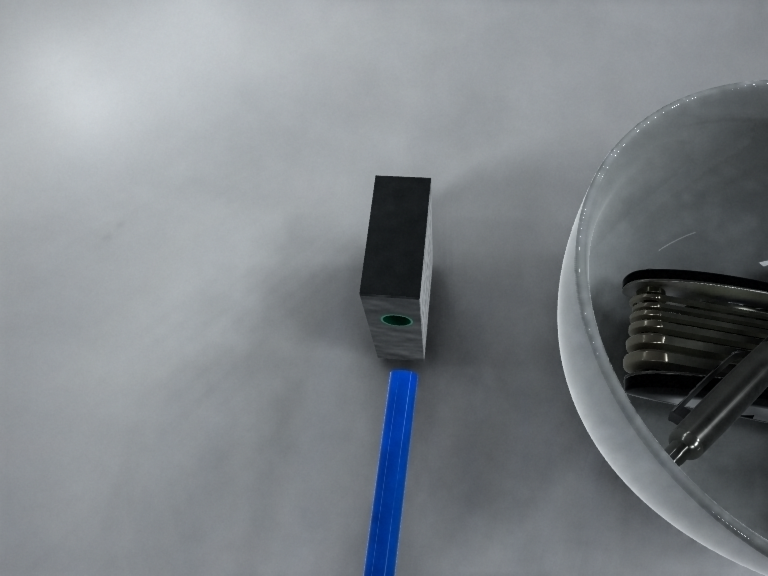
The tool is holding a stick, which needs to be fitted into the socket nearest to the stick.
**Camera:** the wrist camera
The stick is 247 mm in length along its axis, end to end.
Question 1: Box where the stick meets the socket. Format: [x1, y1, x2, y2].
[260, 210, 540, 490]
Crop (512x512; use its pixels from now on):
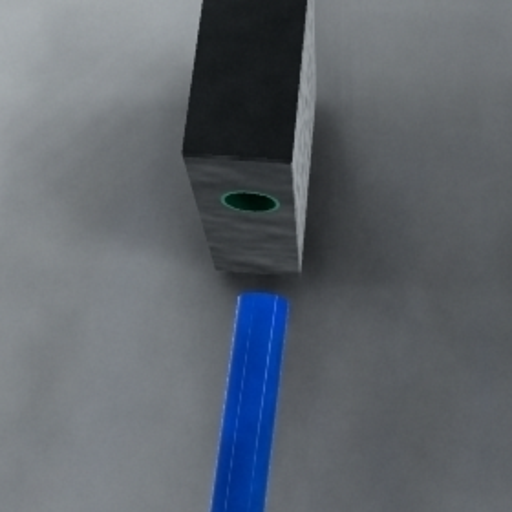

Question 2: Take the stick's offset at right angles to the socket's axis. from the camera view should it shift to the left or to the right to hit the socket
to the left

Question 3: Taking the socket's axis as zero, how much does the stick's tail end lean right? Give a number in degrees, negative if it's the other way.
-1

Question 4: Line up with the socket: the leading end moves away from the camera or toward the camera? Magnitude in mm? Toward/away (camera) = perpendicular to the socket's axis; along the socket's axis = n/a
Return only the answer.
Away, 11.6 mm

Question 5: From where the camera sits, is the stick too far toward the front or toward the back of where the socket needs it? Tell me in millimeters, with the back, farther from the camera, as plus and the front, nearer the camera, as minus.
-11.6 mm

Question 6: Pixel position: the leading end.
x=263, y=300

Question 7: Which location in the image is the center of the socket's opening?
x=250, y=202

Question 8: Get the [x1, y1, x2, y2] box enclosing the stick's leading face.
[238, 292, 288, 307]

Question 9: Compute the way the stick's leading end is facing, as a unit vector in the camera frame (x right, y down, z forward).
[0.13, -0.91, 0.40]

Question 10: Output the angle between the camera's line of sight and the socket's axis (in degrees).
69°

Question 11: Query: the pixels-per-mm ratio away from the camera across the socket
2.0

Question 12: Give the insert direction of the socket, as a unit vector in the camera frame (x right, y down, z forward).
[0.11, -0.91, 0.40]

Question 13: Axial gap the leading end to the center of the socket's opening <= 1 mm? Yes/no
No

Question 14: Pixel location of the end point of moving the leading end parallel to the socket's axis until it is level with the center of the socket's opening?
x=275, y=179

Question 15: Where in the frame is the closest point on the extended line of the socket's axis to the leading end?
x=237, y=316
